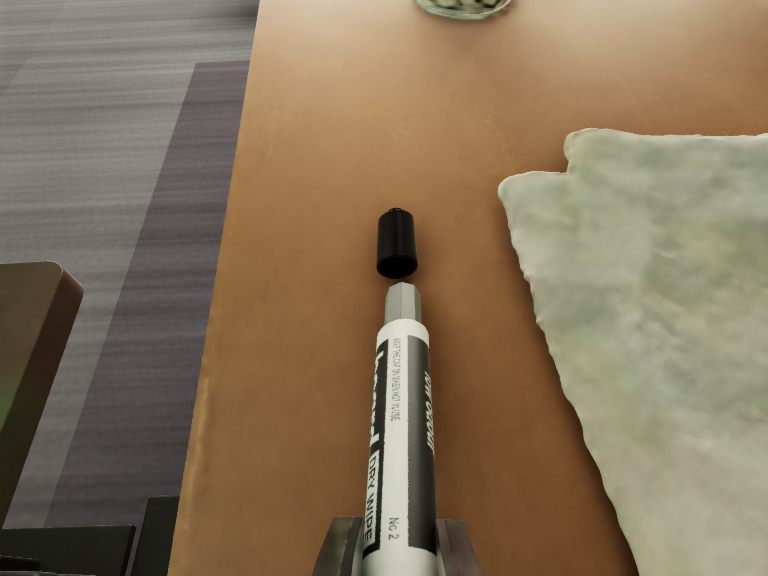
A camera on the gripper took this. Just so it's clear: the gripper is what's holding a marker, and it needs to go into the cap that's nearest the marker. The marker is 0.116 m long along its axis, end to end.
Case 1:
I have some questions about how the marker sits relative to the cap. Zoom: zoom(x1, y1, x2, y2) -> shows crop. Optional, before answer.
zoom(290, 220, 500, 430)
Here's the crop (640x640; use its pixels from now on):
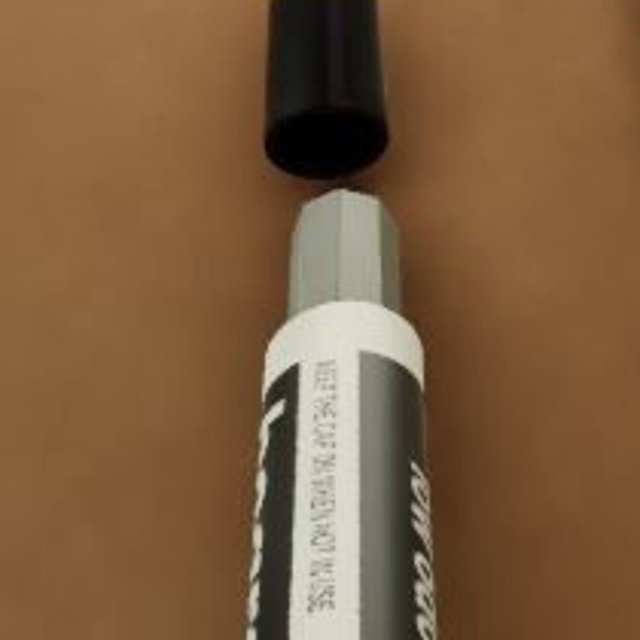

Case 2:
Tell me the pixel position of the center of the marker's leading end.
(344, 231)

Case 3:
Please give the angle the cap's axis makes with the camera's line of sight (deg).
54

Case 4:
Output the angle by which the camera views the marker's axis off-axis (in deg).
37

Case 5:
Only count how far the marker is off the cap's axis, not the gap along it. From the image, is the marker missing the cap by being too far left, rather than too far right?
No

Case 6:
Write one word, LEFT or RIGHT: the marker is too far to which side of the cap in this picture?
RIGHT

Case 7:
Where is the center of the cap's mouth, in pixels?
(326, 143)

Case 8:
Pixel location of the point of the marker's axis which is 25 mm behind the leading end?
(343, 361)

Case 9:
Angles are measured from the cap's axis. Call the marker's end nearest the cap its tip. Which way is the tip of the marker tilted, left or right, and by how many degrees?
Right, 2 degrees

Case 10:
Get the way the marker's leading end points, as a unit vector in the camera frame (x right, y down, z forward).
[0.04, -0.59, 0.81]

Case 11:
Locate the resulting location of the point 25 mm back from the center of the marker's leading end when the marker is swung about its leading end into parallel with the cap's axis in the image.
(350, 407)

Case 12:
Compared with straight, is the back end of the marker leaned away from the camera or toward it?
Toward the camera

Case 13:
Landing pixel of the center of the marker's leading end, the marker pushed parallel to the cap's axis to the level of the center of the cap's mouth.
(341, 142)
